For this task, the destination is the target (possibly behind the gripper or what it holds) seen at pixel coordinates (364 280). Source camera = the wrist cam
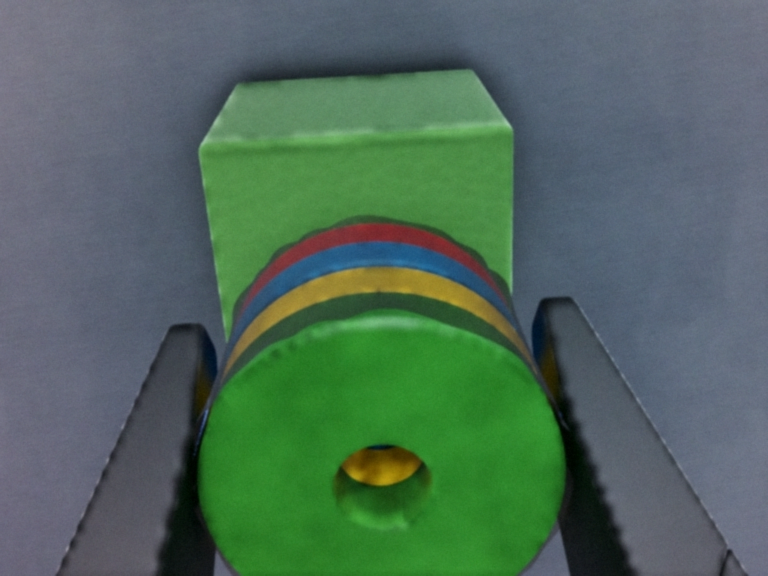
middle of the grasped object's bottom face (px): (374, 354)
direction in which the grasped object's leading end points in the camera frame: [-0.03, -0.39, 0.92]
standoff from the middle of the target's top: 49.4 mm
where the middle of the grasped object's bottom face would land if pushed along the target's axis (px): (368, 233)

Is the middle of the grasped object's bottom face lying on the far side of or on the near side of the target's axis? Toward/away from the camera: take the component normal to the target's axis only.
near side

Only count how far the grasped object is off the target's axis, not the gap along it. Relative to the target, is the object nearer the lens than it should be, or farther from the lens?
Nearer

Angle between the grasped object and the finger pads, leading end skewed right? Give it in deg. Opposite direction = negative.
0

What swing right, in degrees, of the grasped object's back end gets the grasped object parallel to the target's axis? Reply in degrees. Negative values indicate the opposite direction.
0

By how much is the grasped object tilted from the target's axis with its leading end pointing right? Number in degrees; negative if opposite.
0

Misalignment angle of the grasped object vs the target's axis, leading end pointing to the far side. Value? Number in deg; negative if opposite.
2

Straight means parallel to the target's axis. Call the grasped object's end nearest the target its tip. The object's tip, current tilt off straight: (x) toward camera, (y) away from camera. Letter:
y
